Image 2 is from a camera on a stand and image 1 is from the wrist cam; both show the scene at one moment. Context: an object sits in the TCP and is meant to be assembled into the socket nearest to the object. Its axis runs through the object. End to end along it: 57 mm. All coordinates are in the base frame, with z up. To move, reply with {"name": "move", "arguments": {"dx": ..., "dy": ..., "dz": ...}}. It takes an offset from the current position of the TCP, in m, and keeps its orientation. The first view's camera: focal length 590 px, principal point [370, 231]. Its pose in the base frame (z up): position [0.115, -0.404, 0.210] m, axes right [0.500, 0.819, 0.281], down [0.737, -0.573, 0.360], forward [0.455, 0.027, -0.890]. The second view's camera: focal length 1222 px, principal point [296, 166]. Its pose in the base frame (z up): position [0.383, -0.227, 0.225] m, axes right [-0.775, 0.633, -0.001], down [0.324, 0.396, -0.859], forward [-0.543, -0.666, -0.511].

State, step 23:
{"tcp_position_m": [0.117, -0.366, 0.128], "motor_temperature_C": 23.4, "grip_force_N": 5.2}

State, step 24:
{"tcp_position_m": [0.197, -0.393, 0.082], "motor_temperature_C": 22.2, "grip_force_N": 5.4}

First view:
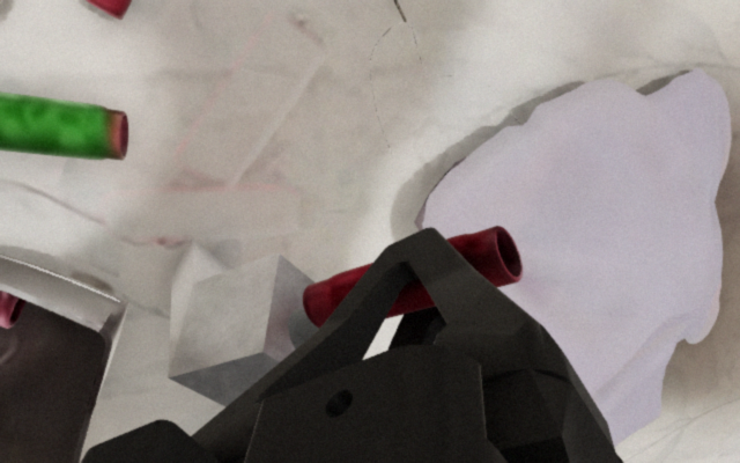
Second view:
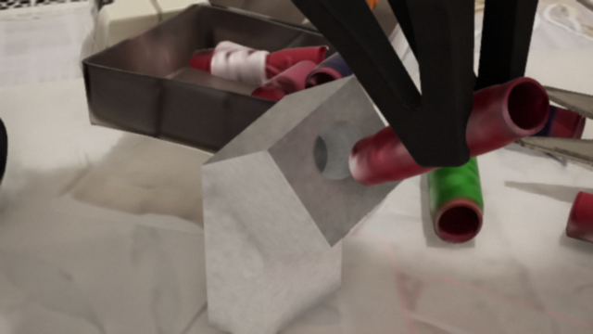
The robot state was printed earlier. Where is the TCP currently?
[0.197, -0.393, 0.082]
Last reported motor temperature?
22.2 C
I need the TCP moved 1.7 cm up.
{"name": "move", "arguments": {"dx": 0.000, "dy": 0.000, "dz": 0.017}}
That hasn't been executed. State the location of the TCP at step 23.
[0.117, -0.366, 0.128]
